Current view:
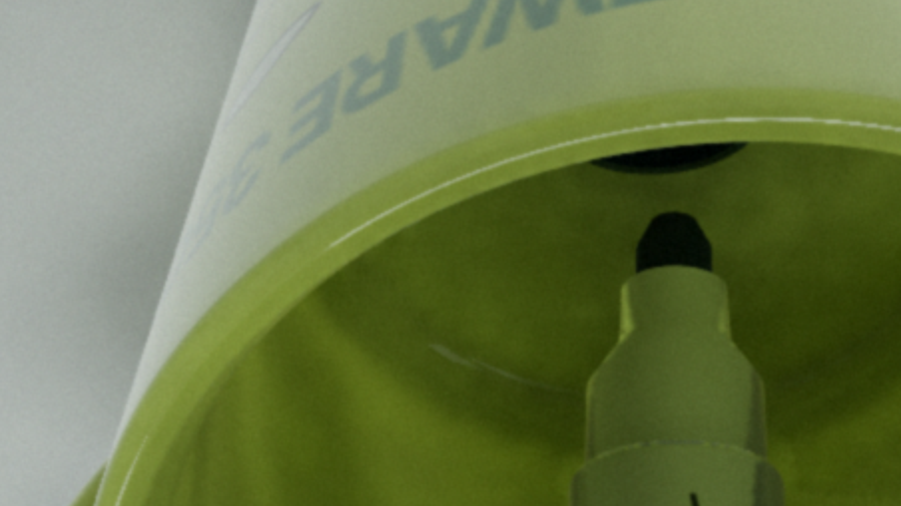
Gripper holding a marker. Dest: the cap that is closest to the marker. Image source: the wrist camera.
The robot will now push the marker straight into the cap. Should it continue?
No. Swing the marker's back end 3° right and 4° away from the camera, pivoting on its leading end. Move the marker 3.3 mm away from the camera. Then guide it straight in.
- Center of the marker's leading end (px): [673, 215]
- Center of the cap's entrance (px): [661, 125]
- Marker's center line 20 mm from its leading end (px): [676, 430]
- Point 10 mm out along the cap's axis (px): [669, 227]
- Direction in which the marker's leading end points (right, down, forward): [-0.02, -0.92, 0.39]
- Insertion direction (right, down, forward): [-0.08, -0.94, 0.33]
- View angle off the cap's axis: 60°
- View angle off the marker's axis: 59°
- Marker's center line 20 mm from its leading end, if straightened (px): [691, 435]
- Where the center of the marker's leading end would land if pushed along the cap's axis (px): [664, 105]
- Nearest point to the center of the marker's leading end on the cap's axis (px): [670, 234]
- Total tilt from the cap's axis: 5°
